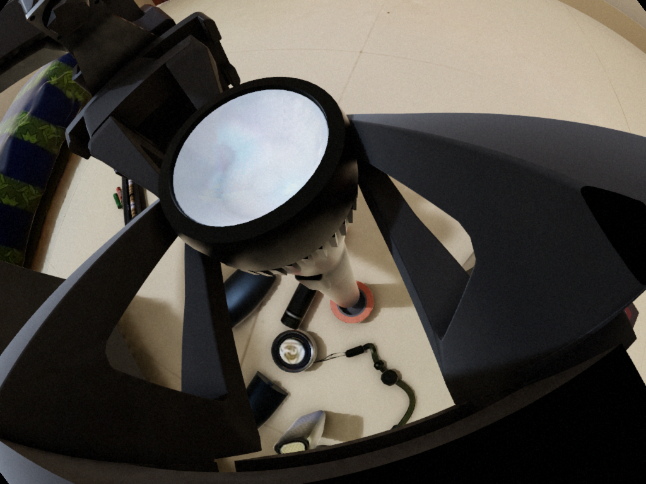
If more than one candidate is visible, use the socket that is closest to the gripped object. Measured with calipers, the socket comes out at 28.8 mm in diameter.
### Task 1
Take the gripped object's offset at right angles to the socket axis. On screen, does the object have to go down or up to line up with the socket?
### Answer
Down

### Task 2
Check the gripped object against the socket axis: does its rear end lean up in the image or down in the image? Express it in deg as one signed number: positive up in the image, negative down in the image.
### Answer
2

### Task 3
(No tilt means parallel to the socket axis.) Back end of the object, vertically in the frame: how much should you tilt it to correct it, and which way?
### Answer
2°, down
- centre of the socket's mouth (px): [351, 301]
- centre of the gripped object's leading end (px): [346, 295]
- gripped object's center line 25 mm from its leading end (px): [344, 291]
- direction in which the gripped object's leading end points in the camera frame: [0.17, 0.31, 0.94]
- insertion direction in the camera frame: [0.18, 0.28, 0.94]
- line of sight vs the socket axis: 6°
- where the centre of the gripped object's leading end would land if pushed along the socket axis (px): [347, 295]
